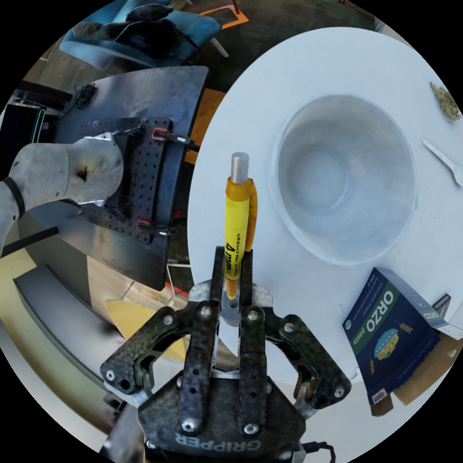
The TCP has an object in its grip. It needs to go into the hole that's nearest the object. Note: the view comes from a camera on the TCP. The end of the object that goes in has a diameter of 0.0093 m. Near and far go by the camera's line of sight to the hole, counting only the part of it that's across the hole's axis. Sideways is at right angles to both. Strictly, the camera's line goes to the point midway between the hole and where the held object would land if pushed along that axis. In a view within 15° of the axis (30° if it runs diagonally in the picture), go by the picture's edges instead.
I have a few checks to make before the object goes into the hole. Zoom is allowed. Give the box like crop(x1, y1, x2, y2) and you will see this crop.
crop(190, 260, 290, 360)
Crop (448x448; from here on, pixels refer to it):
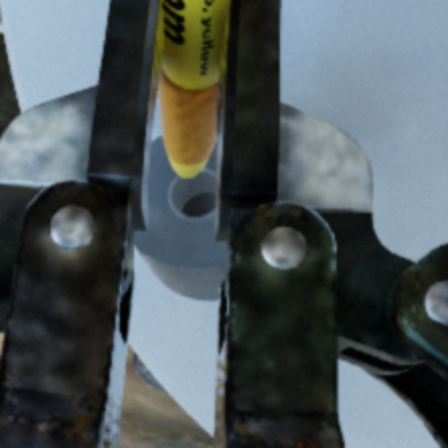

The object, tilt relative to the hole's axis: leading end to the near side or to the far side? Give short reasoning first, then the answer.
Leading end at [187, 168]
50 mm back along its center line: [193, 60]
If it were straight, that would be at [135, 42]
The difference has a component of 34.5 px to the near side
At about 4.91 px/mm, that's 34.5 / 4.91 = 7.0 mm
Its rear end leans asin(7.0 / 50) = 8° that way, so its leading end points to the far side
Answer: far side

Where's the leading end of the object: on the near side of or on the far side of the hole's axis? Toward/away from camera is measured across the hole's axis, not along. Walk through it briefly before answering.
Leading end at [187, 168], hole at [196, 193]
Gap along the axis ≈ 10.4 mm
Pushed straight in, it lands at [195, 187]
Its miss has a component of 6.8 px to the far side
Scale that way ≈ 3.9 px/mm
Offset = 6.8 / 3.9 = 1.7 mm
Answer: far side

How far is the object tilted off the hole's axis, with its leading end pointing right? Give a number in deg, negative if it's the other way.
-9
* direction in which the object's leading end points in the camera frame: [-0.02, 0.67, 0.74]
